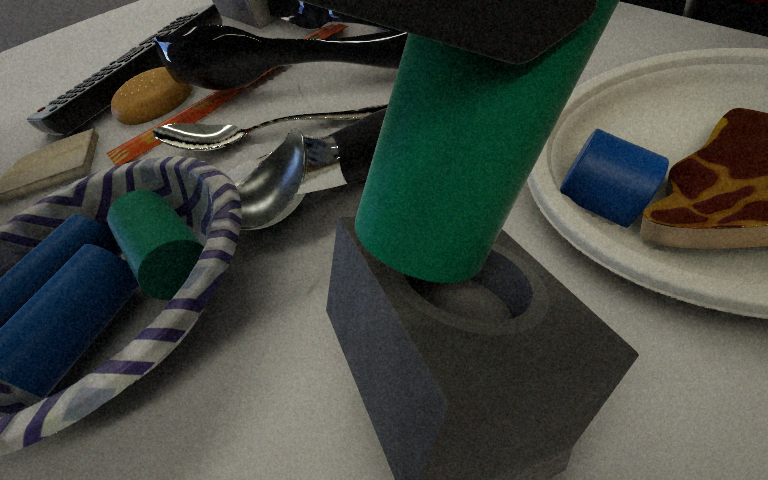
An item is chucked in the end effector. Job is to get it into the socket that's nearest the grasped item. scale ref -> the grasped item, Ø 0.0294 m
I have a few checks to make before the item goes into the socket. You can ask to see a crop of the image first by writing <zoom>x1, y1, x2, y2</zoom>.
<zoom>210, 40, 590, 420</zoom>
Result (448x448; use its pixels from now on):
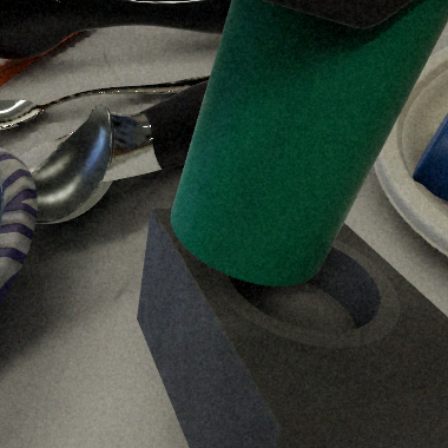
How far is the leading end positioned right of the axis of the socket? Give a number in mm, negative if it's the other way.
-12.5
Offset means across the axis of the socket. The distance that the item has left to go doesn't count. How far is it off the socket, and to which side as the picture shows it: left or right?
12.5 mm to the left
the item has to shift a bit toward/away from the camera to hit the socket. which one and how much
away, 4.8 mm
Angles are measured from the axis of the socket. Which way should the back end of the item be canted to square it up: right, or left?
It should be canted left.
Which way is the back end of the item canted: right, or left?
It's canted right.
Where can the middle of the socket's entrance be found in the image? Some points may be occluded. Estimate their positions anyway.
(302,276)
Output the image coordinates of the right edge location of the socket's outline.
(380,300)
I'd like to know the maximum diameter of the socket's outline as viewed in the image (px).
161 px
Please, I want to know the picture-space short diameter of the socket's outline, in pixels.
88 px
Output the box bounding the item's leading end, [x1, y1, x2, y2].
[170, 193, 320, 287]
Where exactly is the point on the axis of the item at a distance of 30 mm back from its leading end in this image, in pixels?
(308,79)
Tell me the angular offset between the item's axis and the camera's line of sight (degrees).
60°
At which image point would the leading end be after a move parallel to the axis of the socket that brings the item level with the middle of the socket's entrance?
(237,270)
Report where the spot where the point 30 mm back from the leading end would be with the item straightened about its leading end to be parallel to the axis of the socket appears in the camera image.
(288,74)
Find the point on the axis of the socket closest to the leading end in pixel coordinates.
(314,242)
